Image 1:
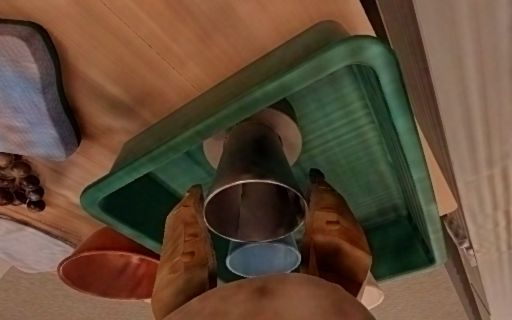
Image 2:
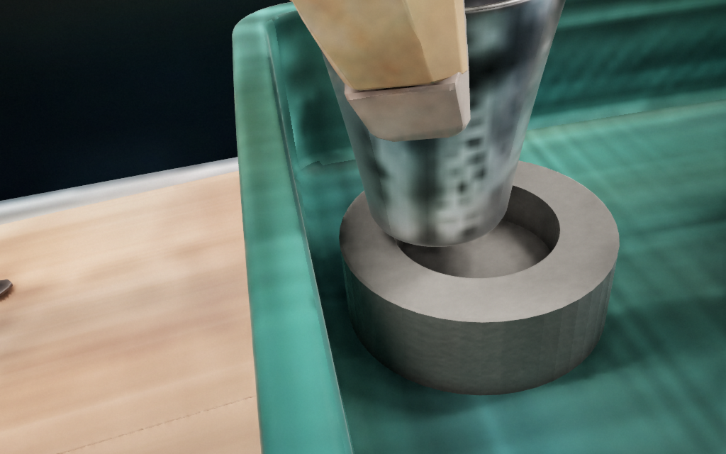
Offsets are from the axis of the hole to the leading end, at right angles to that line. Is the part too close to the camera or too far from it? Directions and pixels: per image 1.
Too close
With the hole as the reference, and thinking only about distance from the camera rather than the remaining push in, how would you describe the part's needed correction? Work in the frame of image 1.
Further from the camera
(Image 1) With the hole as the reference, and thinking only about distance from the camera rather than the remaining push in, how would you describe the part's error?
Closer to the camera than the target
